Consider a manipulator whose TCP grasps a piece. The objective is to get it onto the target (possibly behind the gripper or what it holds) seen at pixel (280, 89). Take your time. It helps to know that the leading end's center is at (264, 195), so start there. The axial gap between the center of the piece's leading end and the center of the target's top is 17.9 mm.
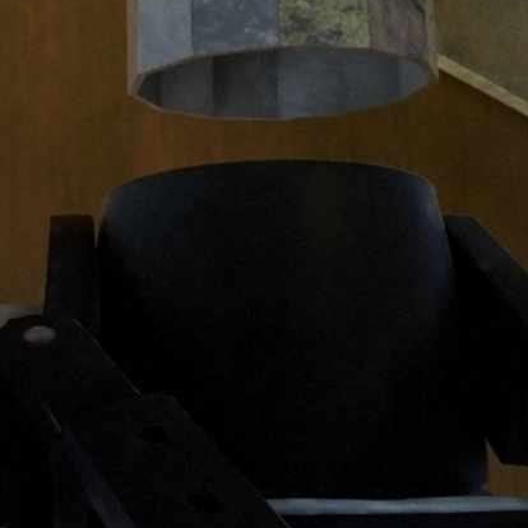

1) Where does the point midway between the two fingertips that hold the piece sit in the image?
(251, 264)
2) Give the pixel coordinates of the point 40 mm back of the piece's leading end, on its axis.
(279, 464)
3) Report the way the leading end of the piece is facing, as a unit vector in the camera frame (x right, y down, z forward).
[-0.01, -0.96, 0.28]
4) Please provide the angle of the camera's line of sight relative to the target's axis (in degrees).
76°
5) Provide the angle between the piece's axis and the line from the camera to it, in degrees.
79°
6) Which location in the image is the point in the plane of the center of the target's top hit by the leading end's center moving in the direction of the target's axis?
(259, 84)
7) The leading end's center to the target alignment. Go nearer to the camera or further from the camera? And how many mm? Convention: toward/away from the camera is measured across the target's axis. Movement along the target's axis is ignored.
further, 4 mm
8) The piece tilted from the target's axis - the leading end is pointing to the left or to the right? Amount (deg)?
left, 1°
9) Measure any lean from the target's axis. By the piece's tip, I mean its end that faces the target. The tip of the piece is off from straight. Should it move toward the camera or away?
toward
